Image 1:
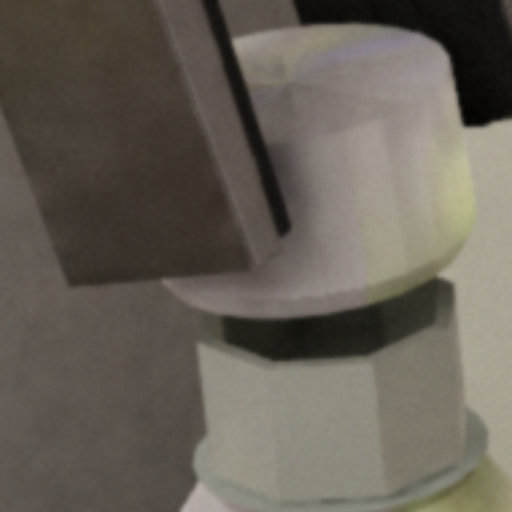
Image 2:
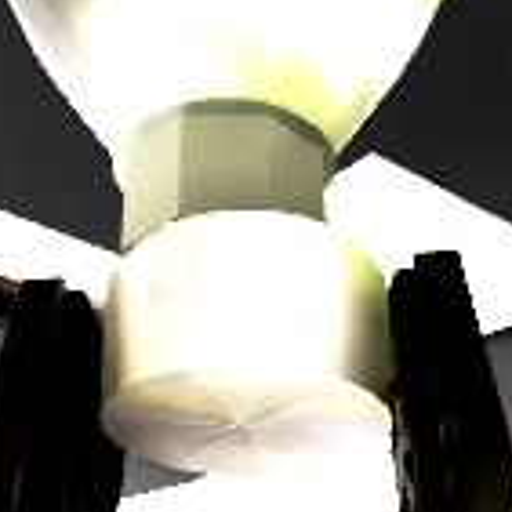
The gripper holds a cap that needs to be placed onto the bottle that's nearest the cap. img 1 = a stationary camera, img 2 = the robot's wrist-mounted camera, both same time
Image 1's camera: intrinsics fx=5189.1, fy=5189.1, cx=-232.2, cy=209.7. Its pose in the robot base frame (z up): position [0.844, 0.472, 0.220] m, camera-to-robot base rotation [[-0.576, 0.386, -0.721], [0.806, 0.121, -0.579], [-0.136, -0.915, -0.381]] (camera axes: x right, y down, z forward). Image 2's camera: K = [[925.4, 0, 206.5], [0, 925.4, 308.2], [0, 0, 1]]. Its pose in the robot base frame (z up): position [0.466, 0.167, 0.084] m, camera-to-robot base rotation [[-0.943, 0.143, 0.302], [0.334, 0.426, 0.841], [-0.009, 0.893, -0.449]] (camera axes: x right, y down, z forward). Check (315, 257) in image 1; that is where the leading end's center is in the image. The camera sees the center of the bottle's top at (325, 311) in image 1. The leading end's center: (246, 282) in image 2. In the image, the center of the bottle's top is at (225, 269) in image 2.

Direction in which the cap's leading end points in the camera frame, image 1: [0.18, 0.92, 0.35]
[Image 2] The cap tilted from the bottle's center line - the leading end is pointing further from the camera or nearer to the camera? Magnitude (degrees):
Further, 3°
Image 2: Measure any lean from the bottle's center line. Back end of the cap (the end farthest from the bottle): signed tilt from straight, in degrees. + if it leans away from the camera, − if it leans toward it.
-3°
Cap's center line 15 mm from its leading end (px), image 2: (245, 414)
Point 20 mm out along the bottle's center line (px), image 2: (225, 444)
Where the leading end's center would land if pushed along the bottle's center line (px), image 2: (246, 253)
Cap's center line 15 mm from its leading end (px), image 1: (290, 98)
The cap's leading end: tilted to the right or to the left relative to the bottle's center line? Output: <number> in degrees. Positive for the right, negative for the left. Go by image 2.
1
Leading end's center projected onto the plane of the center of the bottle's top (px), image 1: (319, 292)
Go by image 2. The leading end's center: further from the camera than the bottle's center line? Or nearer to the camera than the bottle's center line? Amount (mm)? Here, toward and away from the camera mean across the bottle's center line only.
Nearer, 3 mm
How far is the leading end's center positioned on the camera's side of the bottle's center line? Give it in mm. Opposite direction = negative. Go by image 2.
3
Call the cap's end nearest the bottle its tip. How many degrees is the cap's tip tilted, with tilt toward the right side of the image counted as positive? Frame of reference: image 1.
3°
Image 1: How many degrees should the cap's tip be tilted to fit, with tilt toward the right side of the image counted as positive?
-3°
